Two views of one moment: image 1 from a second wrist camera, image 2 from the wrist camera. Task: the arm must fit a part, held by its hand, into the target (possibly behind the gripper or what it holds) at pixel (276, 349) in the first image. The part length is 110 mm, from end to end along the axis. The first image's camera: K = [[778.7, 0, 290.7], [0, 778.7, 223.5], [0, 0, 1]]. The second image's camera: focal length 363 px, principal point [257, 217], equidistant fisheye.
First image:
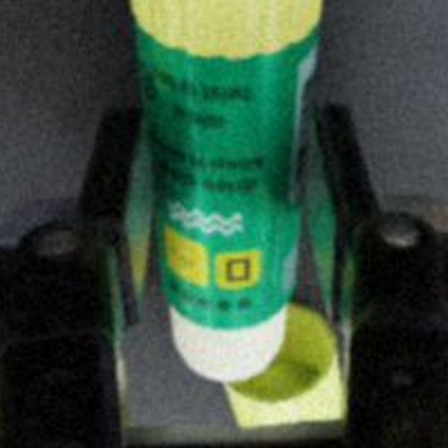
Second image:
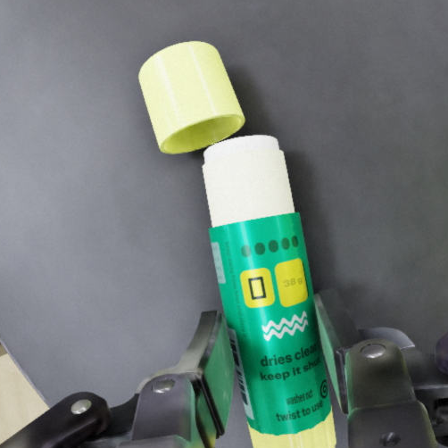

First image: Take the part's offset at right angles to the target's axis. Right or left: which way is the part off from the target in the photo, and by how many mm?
Left, 10.7 mm
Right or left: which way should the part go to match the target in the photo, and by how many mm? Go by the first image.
Right, 10.7 mm
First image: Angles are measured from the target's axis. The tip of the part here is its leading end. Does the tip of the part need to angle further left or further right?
Further right
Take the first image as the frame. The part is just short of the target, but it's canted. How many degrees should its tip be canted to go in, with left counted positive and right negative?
-10°
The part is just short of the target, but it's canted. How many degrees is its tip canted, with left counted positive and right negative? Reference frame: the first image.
+10°
